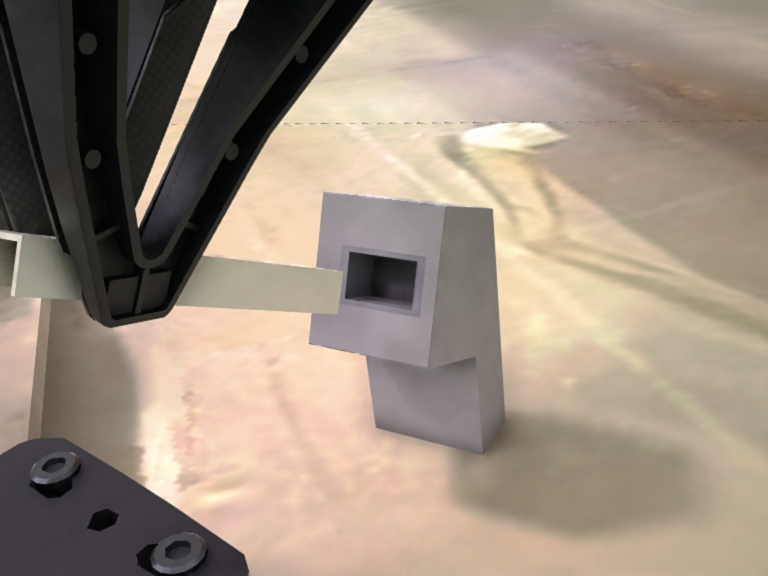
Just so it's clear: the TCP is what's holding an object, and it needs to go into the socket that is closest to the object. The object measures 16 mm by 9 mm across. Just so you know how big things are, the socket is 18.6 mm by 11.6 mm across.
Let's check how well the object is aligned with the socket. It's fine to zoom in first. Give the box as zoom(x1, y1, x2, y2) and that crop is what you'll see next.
zoom(140, 90, 470, 420)
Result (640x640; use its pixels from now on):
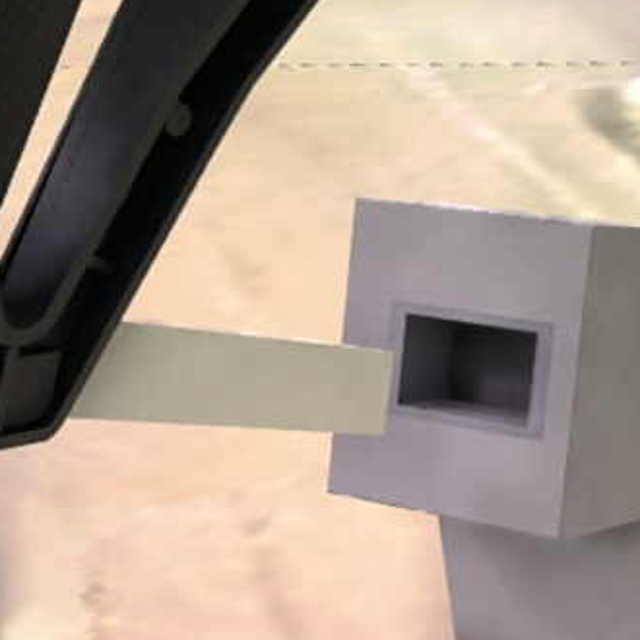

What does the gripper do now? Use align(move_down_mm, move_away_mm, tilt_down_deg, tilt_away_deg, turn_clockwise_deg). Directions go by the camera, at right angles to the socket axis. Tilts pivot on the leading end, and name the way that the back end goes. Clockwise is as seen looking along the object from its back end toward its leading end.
align(-0.4, -0.2, 7, -7, 1)
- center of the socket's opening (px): (465, 369)
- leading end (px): (332, 384)
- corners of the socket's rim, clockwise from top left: (406, 312), (537, 332), (527, 427), (396, 404)
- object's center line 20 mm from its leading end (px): (203, 372)
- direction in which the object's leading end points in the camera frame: [0.59, 0.06, 0.80]
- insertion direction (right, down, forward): [0.49, -0.05, 0.87]
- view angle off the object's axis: 41°
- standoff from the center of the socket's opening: 29.5 mm
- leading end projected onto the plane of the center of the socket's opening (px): (464, 372)
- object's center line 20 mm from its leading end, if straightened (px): (223, 393)
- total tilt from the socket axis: 9°
